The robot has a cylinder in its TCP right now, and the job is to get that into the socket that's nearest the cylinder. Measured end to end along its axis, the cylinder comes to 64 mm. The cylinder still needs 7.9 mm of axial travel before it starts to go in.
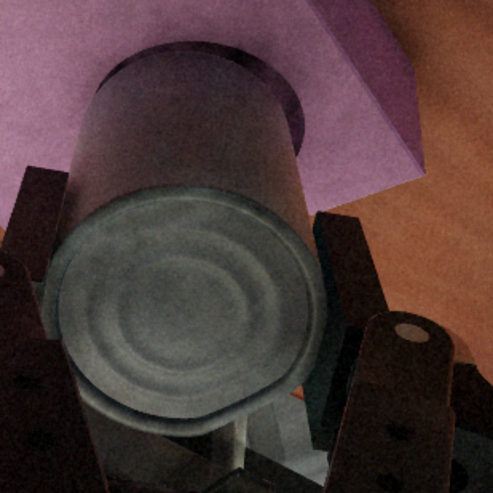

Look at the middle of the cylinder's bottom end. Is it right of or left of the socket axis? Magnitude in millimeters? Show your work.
Leading end at (183, 151), socket at (196, 126)
Gap along the axis ≈ 7.9 mm
Pushed straight in, it lands at (186, 125)
Its miss has a component of 10.1 px left
Scale that way ≈ 4.89 px/mm
Offset = 10.1 / 4.89 = 2.1 mm
Answer: left, 2.1 mm
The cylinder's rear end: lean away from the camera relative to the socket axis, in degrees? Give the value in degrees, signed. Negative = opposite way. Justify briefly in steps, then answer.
If it were straight, the cylinder would be seen about 43° from end-on
It's seen about 23° from end-on
Its rear end leans 43 - 23 = 20° closer to the camera, so its leading end points farther from the camera
Answer: -20
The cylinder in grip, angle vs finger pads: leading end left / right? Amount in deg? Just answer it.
0°
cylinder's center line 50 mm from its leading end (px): (182, 273)
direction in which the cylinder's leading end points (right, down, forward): [0.05, -0.38, 0.92]
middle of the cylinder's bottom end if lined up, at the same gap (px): (194, 152)
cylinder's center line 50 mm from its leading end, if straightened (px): (160, 354)
